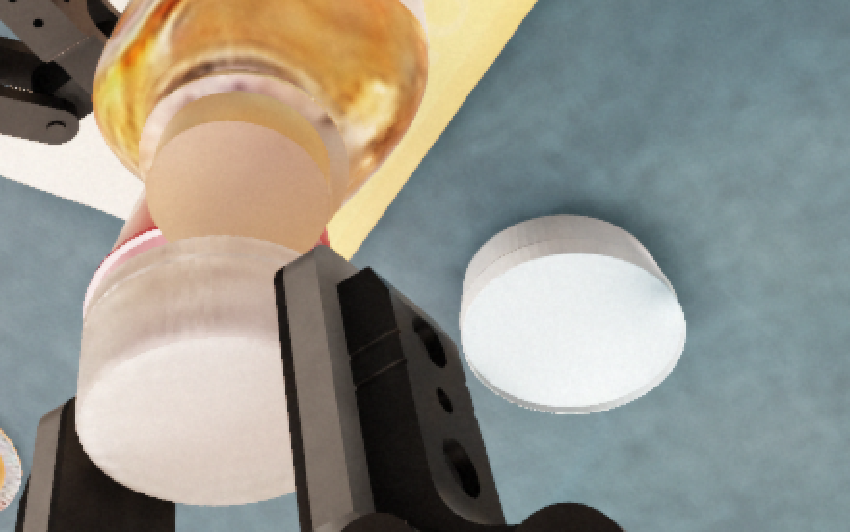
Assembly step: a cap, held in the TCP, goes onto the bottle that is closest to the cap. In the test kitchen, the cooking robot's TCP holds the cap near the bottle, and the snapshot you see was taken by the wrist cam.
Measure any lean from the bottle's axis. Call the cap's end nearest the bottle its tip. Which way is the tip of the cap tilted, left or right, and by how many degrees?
Left, 9.8 degrees

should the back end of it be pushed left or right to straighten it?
left

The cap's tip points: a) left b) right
a

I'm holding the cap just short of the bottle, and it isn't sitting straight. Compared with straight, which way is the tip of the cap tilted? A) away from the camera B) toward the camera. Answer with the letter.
B
